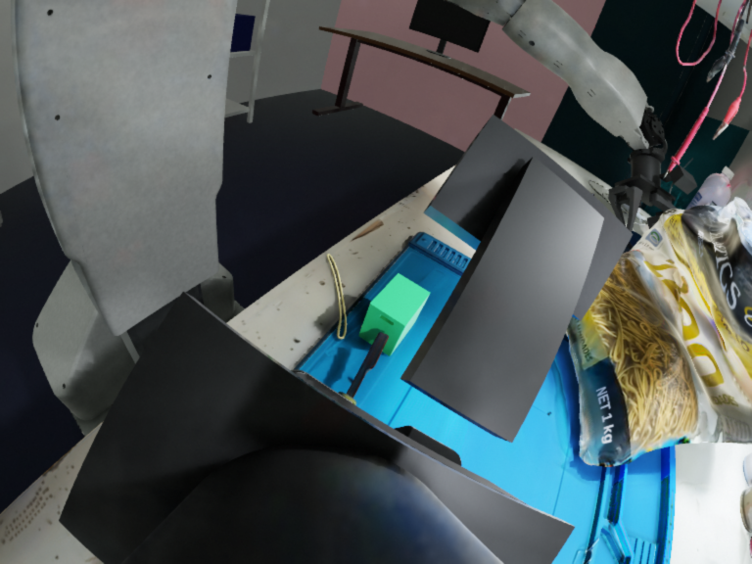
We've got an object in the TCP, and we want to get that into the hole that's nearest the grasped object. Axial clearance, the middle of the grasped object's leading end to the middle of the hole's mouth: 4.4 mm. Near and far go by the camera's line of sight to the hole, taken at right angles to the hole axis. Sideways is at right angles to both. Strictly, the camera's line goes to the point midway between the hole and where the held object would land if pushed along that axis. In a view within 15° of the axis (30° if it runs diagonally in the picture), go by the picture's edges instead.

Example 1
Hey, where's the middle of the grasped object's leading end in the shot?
[384, 333]
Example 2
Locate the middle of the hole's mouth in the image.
[386, 319]
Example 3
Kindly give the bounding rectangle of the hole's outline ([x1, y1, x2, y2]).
[379, 314, 393, 325]
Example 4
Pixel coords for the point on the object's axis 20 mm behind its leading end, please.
[369, 360]
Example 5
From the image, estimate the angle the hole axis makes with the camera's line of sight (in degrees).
49
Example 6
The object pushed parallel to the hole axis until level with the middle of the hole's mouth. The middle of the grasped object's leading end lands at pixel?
[388, 328]
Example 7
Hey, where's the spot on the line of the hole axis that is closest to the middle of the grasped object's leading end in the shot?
[382, 324]
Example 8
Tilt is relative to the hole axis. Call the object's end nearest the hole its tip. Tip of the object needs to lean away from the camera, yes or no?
Yes
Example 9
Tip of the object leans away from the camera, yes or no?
No
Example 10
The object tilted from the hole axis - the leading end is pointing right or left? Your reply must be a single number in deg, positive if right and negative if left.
-8
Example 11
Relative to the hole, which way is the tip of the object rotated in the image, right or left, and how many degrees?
Left, 8 degrees
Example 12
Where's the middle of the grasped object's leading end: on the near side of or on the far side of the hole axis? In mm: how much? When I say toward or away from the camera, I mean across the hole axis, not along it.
4.9 mm to the far side
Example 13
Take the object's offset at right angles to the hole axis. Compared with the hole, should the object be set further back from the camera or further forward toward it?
Further forward
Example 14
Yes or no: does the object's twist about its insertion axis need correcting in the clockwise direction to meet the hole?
No
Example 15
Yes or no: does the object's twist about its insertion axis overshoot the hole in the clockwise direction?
Yes
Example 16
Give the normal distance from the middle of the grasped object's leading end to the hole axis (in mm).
6.4
